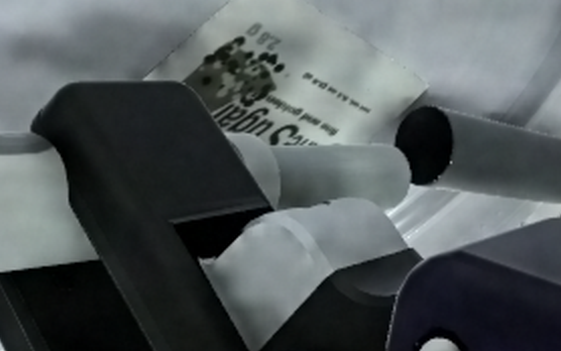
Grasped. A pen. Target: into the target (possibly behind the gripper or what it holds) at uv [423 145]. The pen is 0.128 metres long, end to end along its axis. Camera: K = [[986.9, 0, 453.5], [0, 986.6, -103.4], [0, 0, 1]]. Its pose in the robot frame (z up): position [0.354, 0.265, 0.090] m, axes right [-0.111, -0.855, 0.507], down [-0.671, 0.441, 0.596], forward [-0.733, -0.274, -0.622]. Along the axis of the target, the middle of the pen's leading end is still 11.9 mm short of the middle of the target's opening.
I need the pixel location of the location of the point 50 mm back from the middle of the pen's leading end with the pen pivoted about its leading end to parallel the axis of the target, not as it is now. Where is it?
[134, 139]
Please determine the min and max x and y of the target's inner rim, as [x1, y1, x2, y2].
[394, 106, 453, 184]
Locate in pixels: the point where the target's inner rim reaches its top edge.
[429, 106]
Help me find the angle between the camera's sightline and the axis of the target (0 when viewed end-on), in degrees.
41°
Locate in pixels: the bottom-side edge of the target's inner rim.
[416, 184]
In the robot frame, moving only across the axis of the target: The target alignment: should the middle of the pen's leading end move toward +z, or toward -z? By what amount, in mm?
-z, 6.2 mm
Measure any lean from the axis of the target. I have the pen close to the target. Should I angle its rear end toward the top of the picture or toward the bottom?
Top
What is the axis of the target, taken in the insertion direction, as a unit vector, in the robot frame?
[-0.81, -0.59, 0.04]
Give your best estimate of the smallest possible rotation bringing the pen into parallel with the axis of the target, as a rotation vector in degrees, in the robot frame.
[-7, 9, 2]
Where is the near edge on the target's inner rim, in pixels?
[452, 149]
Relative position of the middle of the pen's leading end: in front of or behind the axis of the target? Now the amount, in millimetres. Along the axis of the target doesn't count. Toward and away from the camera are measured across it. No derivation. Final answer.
In front, 2.7 mm
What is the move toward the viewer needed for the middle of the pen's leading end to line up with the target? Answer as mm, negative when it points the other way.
-2.7
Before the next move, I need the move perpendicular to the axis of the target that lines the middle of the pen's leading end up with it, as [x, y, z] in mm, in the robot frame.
[1.7, -2.7, -6.2]
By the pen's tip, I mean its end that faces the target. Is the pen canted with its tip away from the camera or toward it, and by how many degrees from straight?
Tip away from the camera, 10°
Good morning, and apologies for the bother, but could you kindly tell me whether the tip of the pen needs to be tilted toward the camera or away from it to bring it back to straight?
Toward
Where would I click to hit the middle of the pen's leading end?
[384, 176]
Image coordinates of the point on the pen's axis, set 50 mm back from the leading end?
[167, 189]
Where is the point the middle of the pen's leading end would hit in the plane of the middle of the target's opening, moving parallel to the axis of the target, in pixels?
[428, 183]
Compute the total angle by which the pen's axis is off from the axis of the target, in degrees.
11°
